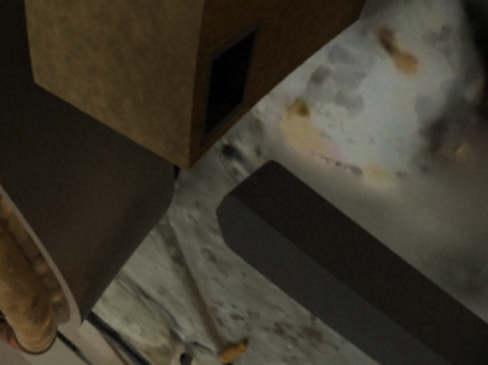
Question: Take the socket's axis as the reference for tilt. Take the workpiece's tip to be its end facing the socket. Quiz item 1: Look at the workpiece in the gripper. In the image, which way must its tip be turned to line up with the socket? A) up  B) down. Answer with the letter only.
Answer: B
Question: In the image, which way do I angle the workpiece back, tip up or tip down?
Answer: Tip down
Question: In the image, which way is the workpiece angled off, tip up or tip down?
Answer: Tip up
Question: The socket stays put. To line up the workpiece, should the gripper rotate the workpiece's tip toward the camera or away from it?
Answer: Rotate the tip 6° toward the camera.
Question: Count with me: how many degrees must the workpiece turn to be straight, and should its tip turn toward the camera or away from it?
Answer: 6 degrees, toward the camera.
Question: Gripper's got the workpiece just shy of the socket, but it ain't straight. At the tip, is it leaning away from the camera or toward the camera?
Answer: Away
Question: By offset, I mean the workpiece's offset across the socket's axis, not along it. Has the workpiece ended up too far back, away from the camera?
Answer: Yes
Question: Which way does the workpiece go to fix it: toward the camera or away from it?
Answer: Toward the camera, 8.0 mm.
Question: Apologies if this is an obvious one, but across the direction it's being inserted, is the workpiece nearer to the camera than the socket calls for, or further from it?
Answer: further
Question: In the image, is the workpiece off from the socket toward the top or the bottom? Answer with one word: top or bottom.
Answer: bottom
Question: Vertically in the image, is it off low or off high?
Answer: Low
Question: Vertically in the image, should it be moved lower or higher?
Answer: Higher
